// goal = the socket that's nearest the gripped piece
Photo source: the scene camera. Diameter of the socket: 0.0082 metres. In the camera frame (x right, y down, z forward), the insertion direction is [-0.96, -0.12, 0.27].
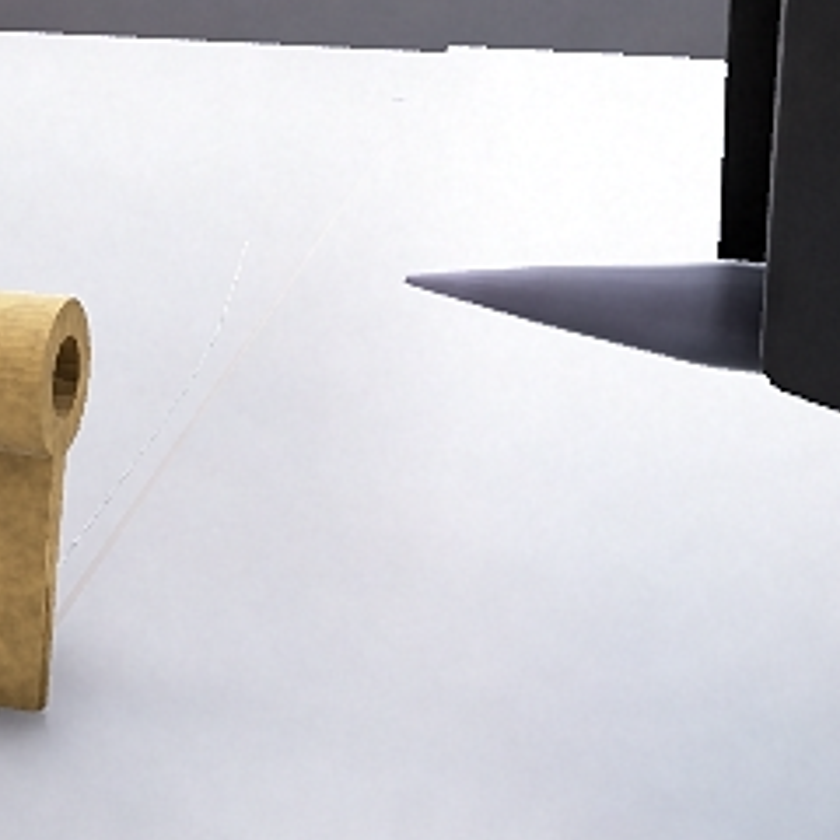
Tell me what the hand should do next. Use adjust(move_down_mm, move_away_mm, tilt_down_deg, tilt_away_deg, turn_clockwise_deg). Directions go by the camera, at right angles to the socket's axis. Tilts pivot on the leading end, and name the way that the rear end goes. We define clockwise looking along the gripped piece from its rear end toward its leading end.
adjust(12.0, 4.2, -2, 2, 0)

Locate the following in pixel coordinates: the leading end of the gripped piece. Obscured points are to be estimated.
(404, 279)

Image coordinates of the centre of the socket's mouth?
(66, 378)

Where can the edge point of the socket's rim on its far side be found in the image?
(79, 377)

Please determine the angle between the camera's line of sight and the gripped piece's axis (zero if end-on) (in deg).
82

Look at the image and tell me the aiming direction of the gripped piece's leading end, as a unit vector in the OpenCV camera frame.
[-0.94, -0.15, 0.30]

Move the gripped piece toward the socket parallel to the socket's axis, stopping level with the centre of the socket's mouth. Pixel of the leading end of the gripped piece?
(65, 249)
